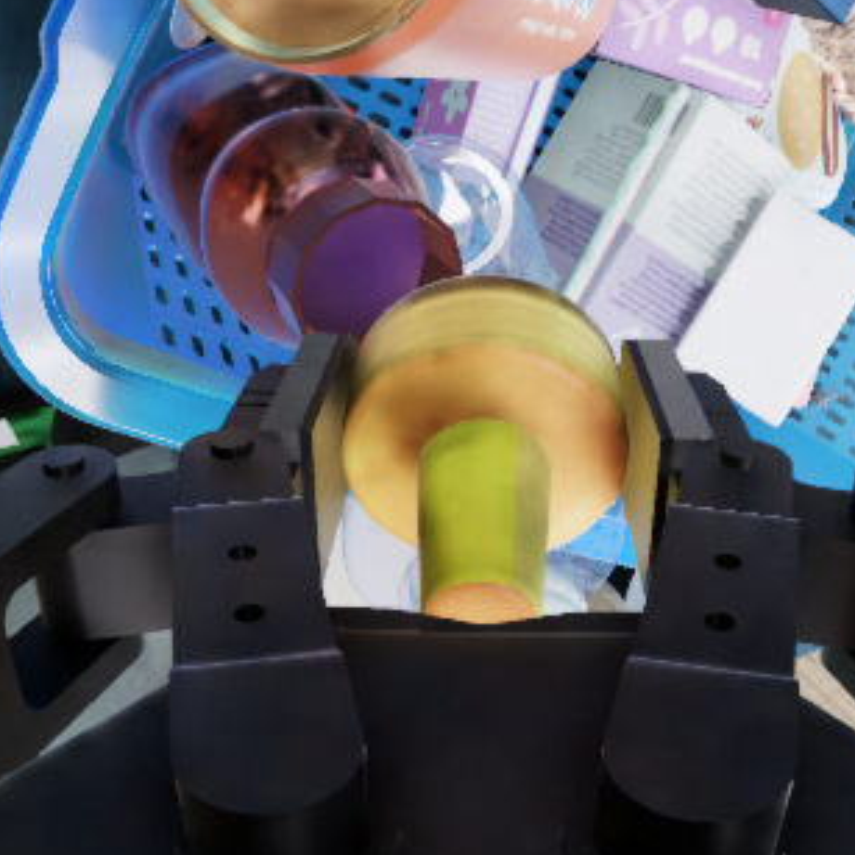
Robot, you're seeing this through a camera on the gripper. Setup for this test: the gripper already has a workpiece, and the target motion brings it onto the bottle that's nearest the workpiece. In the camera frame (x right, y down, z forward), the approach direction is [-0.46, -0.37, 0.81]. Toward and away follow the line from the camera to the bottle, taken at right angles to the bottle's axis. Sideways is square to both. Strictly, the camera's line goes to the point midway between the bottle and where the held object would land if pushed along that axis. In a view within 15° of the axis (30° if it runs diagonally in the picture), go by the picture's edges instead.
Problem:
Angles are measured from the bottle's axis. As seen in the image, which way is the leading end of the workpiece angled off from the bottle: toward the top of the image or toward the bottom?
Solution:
top

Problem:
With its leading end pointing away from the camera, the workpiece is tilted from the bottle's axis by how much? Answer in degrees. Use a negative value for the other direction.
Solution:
12

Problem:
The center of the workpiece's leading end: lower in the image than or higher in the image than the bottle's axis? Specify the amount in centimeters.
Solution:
0.0 cm
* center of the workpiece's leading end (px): (485, 384)
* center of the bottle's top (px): (379, 287)
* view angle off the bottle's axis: 30°
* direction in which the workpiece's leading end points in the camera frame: [0.01, -0.55, 0.83]
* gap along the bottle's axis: 4.3 cm
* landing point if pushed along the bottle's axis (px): (379, 289)
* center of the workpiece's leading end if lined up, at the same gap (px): (486, 382)
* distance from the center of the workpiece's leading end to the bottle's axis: 0.0 cm
